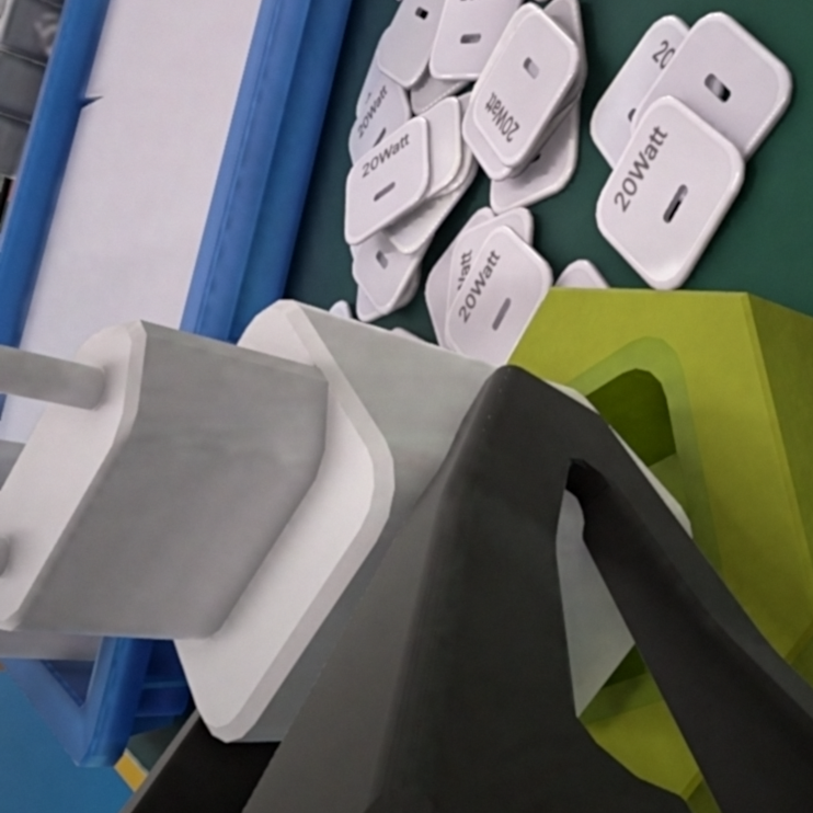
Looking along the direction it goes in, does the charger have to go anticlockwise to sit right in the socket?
No
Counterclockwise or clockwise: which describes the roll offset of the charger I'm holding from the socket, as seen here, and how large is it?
Counterclockwise, 31°.
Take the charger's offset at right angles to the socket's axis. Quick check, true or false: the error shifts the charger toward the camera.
True
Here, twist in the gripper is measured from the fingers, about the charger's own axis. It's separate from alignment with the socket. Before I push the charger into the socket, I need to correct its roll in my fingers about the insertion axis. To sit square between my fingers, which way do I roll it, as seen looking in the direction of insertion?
Clockwise
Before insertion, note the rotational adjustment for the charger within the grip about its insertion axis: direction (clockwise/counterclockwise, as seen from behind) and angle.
Clockwise, 14°
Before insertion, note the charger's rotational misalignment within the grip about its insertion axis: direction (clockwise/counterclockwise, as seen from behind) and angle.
Counterclockwise, 14°
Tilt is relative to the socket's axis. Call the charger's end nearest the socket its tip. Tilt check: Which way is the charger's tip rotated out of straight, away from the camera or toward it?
The tip is rotated 8° away from the camera.
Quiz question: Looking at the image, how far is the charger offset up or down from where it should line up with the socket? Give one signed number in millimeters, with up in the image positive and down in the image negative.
-2 mm
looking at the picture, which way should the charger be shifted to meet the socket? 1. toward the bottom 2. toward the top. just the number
2
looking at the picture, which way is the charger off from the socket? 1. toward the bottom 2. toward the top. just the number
1
